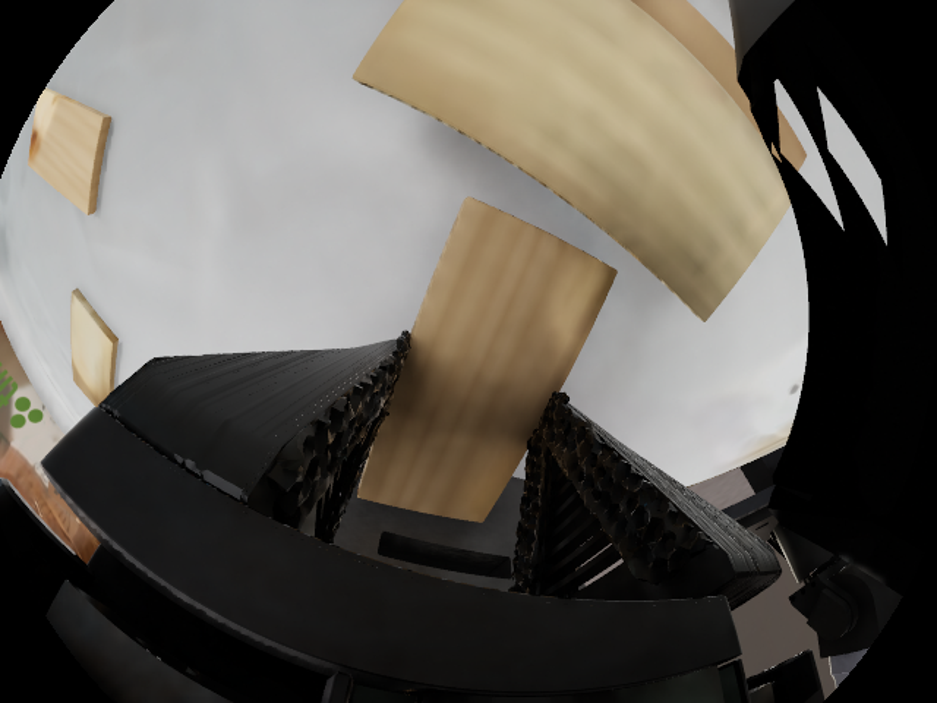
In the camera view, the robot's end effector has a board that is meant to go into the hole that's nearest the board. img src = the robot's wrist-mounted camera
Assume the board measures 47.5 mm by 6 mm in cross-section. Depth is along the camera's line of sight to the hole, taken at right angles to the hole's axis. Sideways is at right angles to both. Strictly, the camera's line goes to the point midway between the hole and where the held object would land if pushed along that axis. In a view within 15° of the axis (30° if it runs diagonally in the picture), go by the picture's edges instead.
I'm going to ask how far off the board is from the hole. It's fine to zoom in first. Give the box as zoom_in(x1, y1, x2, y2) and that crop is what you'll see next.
zoom_in(220, 170, 690, 640)
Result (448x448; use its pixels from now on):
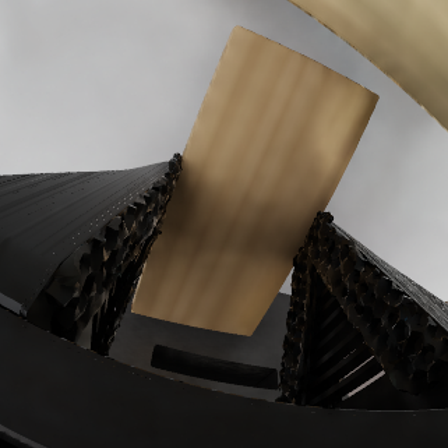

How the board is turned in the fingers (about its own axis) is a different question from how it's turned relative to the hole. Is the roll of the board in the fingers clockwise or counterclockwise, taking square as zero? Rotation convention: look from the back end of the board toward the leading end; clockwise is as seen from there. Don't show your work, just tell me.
counterclockwise

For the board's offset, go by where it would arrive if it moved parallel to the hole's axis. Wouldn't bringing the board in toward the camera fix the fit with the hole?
Yes

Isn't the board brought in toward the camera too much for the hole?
No

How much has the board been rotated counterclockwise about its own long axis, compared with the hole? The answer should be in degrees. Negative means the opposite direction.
5

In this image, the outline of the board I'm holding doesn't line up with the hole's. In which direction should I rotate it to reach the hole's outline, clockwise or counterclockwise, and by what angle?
Clockwise, 5°.

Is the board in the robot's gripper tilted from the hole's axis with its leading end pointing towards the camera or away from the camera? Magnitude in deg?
towards, 12°

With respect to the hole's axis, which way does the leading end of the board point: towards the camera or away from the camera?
towards
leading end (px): [192, 321]
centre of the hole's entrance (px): [218, 370]
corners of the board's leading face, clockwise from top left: [132, 301], [248, 326], [251, 337], [130, 312]
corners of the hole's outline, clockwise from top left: [154, 343], [277, 368], [278, 390], [149, 366]
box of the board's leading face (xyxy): [130, 301, 251, 337]
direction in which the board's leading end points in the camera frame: [-0.38, 0.88, 0.28]
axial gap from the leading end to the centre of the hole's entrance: 9.4 mm
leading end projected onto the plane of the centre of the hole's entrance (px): [186, 332]
